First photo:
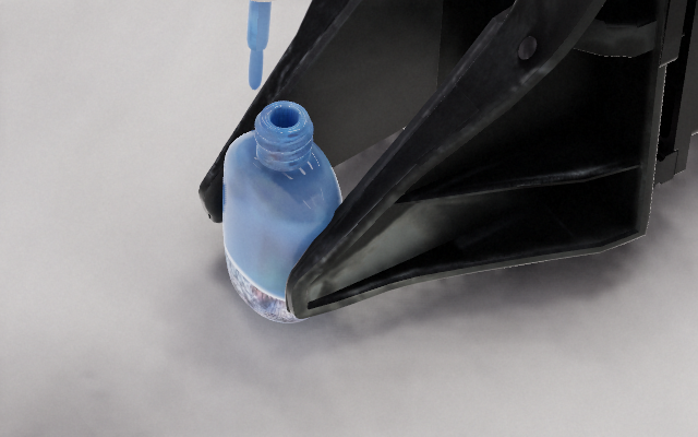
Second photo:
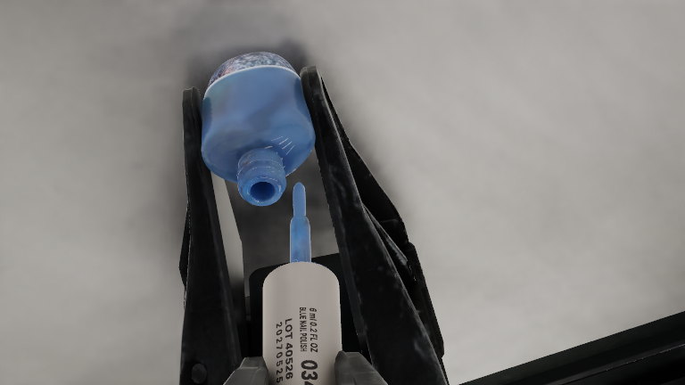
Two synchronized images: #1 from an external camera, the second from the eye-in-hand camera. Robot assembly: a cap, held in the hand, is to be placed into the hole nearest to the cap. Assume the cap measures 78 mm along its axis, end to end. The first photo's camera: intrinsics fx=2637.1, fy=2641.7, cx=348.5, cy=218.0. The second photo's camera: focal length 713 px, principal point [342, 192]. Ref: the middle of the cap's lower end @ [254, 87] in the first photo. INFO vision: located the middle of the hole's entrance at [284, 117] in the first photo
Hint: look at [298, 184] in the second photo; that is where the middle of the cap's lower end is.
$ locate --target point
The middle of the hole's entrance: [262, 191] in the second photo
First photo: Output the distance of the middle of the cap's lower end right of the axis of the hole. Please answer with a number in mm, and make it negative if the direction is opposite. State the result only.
-6.6

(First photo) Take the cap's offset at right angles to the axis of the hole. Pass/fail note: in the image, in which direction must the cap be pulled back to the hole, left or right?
Right

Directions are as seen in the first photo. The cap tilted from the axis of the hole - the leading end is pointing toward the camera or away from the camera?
away

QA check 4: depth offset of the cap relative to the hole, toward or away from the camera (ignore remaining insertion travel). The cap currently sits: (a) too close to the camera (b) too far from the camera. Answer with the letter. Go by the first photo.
b

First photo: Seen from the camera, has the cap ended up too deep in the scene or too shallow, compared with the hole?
Too deep

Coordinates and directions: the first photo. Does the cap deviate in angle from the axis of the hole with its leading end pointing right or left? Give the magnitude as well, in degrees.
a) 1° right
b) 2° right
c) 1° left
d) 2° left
d

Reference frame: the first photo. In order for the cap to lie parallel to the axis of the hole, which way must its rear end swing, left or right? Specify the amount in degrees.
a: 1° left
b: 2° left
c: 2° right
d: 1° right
b
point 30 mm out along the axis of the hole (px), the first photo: [286, 10]
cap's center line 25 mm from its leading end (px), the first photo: [259, 6]
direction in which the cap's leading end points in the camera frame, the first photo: [-0.07, 0.65, 0.76]
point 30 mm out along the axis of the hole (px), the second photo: [271, 278]
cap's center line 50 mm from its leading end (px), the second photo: [302, 346]
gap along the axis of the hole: 1.9 mm
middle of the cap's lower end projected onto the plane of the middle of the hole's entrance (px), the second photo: [298, 179]
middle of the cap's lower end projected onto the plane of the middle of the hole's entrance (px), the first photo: [254, 94]
